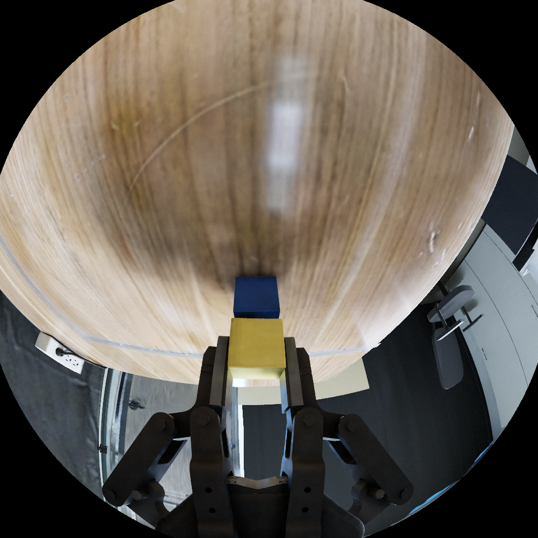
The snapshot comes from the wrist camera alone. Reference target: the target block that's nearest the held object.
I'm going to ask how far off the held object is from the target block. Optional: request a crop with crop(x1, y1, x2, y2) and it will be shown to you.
crop(200, 280, 310, 390)
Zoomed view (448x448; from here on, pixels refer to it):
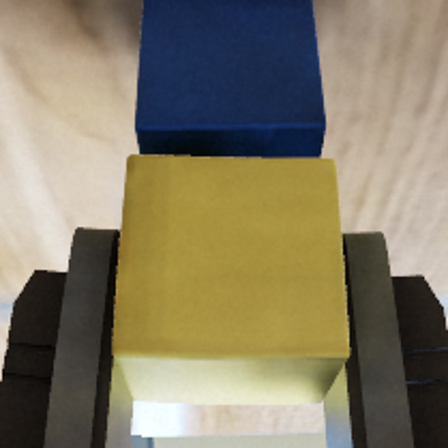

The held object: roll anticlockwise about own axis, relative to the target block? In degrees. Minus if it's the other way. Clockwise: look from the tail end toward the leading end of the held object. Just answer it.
-1

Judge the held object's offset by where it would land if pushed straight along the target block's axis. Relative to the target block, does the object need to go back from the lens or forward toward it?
Back from the lens, 2.6 mm.

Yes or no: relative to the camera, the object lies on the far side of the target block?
No

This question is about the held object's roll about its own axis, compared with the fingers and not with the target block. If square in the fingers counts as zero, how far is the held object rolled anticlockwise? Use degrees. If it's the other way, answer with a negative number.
-1

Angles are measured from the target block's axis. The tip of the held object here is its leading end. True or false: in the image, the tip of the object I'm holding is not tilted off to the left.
True

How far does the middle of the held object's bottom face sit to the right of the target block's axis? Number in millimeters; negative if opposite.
-0.3

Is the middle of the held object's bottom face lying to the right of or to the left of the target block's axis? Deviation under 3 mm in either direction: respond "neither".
neither

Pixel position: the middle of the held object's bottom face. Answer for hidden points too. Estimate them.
(229, 201)

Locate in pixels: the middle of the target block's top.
(231, 174)

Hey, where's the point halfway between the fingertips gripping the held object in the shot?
(228, 307)

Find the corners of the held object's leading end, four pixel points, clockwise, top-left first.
(126, 151), (336, 156), (314, 239), (141, 236)

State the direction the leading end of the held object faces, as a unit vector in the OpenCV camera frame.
[-0.03, -0.72, 0.69]

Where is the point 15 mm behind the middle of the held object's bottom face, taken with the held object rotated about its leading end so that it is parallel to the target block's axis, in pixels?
(232, 304)

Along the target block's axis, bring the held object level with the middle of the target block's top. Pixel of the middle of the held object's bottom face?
(228, 165)

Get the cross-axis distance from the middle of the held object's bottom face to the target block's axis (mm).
2.6 mm
